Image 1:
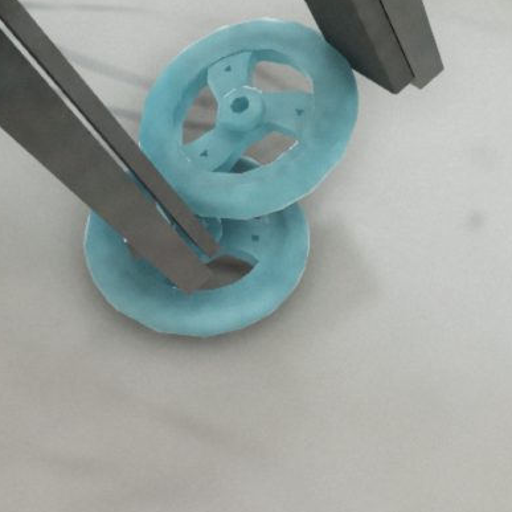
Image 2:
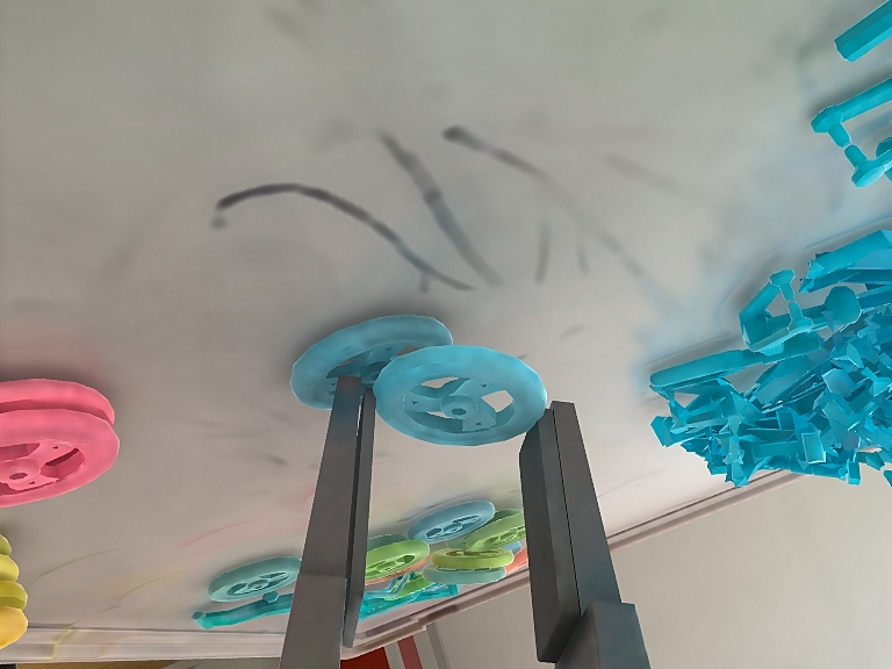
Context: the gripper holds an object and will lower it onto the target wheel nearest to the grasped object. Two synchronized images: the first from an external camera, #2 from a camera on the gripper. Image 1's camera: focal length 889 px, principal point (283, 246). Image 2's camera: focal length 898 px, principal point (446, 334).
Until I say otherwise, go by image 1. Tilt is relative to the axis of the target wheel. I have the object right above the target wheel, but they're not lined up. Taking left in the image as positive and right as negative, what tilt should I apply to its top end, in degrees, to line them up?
-20°

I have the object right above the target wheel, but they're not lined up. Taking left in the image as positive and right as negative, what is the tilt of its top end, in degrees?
20°

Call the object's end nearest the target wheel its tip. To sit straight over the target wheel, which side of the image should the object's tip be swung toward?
Left

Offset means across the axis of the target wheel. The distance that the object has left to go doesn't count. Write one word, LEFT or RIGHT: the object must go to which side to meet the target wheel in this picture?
LEFT

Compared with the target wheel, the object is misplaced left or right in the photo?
Right

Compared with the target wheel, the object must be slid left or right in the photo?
Left

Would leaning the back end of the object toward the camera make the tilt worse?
Yes

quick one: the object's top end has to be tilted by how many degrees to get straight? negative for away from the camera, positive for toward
-9°

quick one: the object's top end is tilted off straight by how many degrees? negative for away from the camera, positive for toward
+9°

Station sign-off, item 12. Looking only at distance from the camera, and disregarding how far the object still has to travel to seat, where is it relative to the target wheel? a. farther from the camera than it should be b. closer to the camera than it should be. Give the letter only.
a

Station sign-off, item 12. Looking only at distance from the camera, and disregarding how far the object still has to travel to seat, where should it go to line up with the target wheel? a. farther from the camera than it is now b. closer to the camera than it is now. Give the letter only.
b
